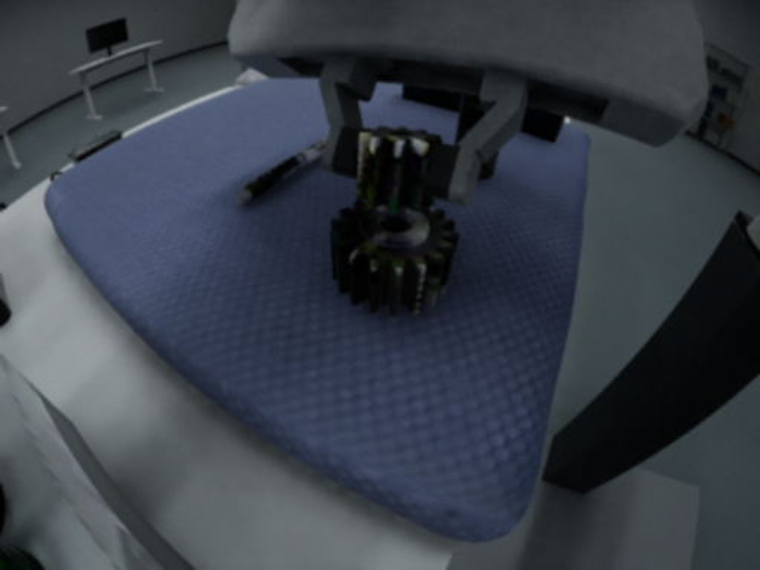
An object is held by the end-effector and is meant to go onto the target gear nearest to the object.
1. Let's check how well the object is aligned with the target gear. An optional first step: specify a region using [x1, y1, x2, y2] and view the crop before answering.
[300, 120, 470, 290]
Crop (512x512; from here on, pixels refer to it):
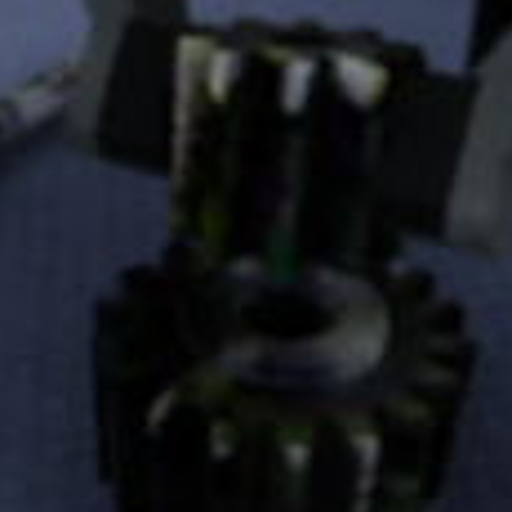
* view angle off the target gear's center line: 55.1 degrees
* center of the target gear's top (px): [285, 308]
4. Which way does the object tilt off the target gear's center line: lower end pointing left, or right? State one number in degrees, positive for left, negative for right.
0.4
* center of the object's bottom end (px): [287, 233]
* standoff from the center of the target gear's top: 8.7 mm
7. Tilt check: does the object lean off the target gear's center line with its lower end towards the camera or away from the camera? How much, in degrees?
towards, 9.4 degrees
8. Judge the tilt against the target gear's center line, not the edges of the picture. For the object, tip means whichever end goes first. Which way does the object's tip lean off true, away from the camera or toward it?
Toward
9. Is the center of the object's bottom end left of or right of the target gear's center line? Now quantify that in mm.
left, 0.5 mm
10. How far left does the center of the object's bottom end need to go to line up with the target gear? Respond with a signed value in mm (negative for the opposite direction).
-0.5
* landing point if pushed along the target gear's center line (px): [283, 290]
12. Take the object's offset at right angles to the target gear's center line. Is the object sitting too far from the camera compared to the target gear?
Yes
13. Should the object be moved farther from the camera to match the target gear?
No
